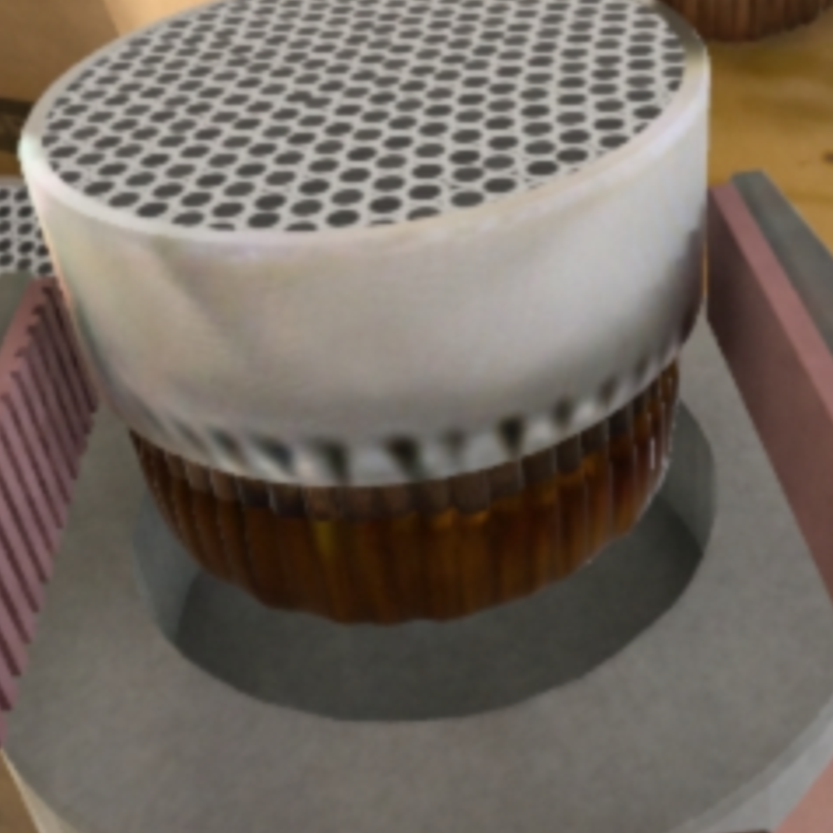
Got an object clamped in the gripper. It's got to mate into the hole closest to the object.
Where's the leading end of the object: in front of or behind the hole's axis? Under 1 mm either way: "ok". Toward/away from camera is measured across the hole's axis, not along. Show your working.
Leading end at [412, 431], hole at [421, 480]
Gap along the axis ≈ 2.5 mm
Pushed straight in, it lands at [414, 444]
Its miss has a component of 37.0 px away from the viewer
Scale that way ≈ 4.45 px/mm
Offset = 37.0 / 4.45 = 8.3 mm
So: behind

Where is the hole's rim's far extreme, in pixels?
[395, 324]

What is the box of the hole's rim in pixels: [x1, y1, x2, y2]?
[133, 318, 717, 721]

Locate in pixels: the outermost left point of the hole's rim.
[132, 529]

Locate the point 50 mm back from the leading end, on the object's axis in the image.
[366, 120]

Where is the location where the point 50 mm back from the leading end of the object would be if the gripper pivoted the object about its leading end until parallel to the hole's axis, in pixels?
[360, 118]
